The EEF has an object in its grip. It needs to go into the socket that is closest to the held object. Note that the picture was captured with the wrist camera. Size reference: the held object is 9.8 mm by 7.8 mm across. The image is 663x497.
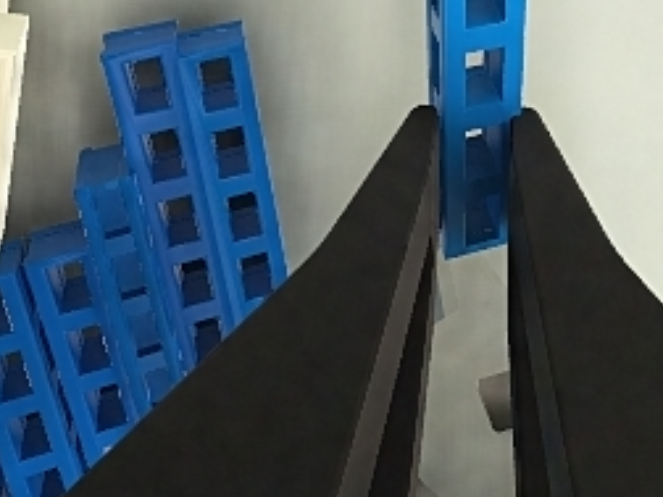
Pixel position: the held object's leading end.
(473, 229)

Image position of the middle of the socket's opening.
(520, 395)

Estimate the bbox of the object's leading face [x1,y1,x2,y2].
[430, 199, 517, 261]

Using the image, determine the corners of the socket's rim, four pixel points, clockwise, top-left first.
(473, 380), (544, 360), (569, 410), (495, 434)

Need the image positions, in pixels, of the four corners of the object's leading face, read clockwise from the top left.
(430, 216), (498, 199), (517, 242), (446, 261)

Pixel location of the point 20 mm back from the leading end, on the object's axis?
(474, 116)

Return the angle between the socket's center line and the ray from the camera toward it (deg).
41°

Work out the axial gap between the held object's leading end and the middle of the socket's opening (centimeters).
2.97 cm

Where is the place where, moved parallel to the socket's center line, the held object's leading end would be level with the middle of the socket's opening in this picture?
(472, 396)

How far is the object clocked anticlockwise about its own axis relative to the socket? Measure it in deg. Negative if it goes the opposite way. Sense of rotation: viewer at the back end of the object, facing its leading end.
-1

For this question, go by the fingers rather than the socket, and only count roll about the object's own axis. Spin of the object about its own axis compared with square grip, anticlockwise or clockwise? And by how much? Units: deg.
Anticlockwise, 19°

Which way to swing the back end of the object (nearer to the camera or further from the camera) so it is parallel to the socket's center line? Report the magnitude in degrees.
Further, 10°

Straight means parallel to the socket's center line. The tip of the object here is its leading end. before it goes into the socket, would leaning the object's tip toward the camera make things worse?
no

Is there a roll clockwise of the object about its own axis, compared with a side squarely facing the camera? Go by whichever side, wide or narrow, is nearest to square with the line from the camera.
No

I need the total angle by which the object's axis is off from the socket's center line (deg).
10°
